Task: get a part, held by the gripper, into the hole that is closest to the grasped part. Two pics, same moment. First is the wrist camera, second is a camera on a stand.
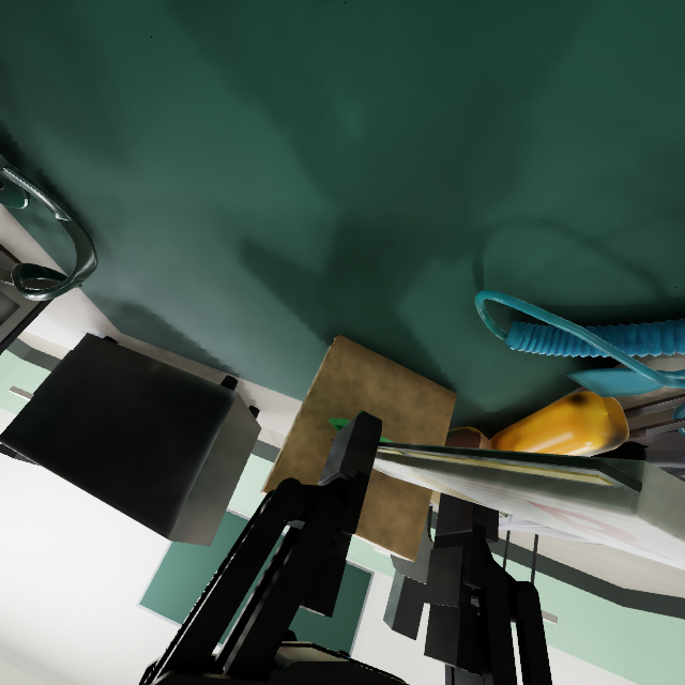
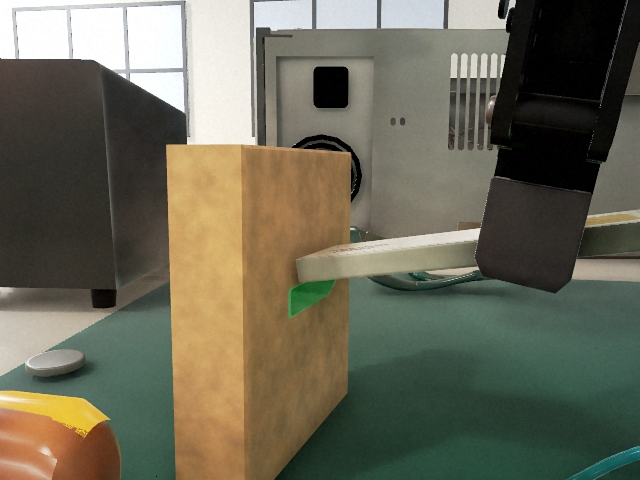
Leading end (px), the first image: (362, 454)
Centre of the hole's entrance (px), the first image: (363, 436)
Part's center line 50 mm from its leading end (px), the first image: (408, 464)
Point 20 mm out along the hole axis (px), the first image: (379, 427)
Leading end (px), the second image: (321, 261)
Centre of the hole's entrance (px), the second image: (314, 290)
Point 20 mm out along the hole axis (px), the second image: (385, 297)
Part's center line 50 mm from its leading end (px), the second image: (517, 240)
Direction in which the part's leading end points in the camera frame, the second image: [-0.90, 0.11, 0.41]
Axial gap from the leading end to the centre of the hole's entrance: 2.5 mm
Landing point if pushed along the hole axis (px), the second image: (312, 260)
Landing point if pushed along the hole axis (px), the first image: (360, 455)
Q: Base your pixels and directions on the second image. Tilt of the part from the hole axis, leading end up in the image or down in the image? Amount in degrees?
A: Down, 9°
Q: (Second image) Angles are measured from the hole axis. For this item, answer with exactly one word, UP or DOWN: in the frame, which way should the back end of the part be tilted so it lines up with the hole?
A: DOWN
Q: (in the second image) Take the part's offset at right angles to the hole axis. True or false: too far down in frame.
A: False
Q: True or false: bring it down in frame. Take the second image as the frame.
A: True
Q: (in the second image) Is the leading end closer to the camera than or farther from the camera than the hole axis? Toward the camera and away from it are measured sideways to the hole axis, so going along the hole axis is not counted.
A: Closer
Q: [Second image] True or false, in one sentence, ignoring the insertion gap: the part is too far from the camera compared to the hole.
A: False, it is not too far from the camera.
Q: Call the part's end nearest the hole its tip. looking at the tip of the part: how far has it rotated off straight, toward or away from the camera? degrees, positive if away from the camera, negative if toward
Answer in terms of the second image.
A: +4°
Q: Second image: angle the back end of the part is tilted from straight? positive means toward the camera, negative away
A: +4°
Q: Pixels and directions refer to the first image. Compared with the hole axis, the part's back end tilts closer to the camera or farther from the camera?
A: Closer
